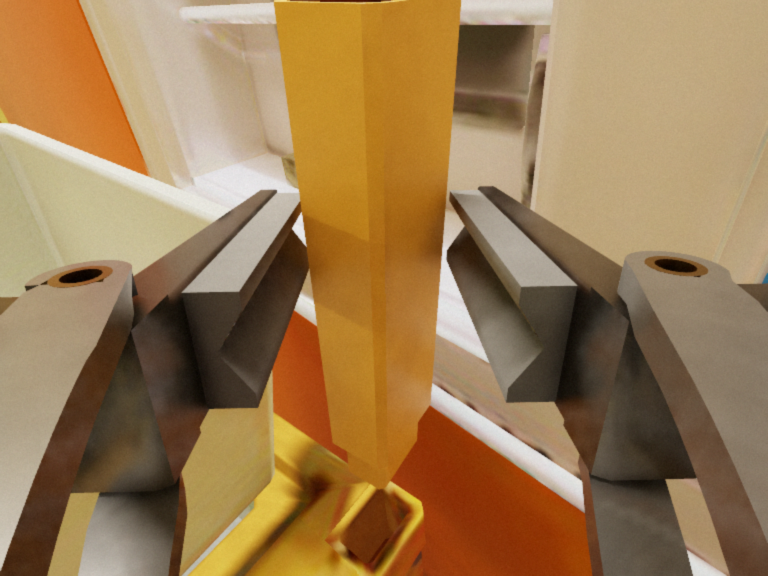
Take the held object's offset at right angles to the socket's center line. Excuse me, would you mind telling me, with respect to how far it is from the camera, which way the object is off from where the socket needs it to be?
Too far from the camera

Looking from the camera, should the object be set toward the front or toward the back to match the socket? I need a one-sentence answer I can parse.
It should be set toward the front.

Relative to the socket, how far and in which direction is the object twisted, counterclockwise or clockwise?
It's twisted 6° counterclockwise.

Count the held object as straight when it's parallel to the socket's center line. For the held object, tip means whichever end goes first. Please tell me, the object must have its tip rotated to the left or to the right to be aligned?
To the right.

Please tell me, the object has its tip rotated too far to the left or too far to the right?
Too far to the left.

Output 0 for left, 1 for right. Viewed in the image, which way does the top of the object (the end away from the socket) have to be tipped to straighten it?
0

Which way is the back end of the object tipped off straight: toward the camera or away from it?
The back end is tipped toward the camera.

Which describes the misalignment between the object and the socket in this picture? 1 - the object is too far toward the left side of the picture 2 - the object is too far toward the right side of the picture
2

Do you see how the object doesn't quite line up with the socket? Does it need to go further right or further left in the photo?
It needs to go further left.
